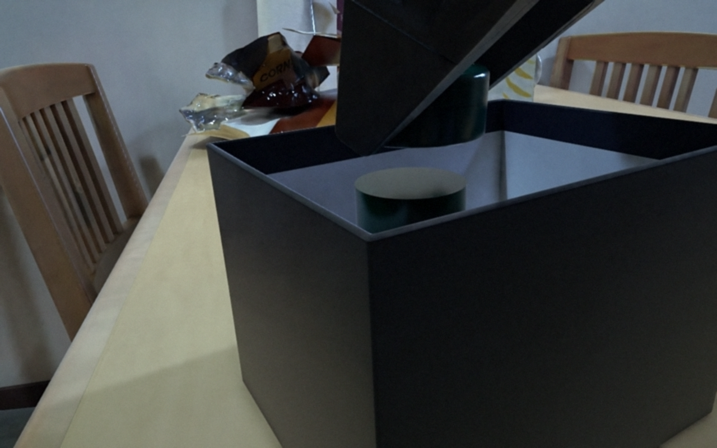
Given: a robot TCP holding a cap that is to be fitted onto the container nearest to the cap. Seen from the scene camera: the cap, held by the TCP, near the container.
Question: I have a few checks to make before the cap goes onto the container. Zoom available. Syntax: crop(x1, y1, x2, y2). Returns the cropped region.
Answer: crop(290, 50, 540, 300)
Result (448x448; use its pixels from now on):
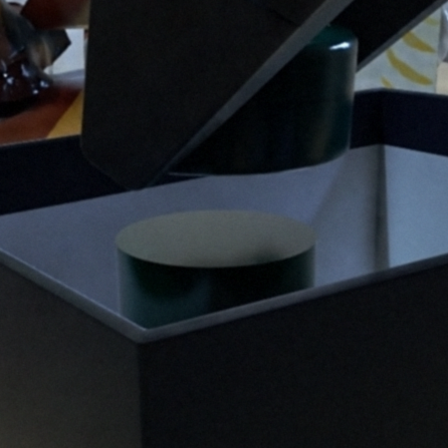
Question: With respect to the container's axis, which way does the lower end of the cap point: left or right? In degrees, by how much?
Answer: 1° left
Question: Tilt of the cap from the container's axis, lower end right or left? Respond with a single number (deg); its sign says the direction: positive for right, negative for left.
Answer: -1
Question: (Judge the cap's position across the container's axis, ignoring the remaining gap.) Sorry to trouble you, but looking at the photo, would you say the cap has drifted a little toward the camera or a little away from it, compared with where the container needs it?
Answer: away
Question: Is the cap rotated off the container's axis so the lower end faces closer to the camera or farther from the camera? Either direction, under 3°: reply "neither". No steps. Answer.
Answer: neither
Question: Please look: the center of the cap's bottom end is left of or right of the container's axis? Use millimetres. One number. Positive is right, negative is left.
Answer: 0
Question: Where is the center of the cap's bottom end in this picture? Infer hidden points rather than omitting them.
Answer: (217, 149)
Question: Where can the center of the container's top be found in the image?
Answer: (215, 235)
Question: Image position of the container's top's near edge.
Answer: (215, 267)
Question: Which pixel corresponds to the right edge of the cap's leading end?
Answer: (348, 148)
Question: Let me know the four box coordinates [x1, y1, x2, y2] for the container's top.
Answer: [114, 210, 317, 267]
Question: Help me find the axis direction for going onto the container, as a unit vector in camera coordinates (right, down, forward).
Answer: [0.04, 0.93, 0.35]
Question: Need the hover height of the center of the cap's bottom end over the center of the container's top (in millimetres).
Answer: 13
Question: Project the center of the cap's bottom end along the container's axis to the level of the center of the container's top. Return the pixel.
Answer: (217, 229)
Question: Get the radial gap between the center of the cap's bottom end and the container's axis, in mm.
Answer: 4
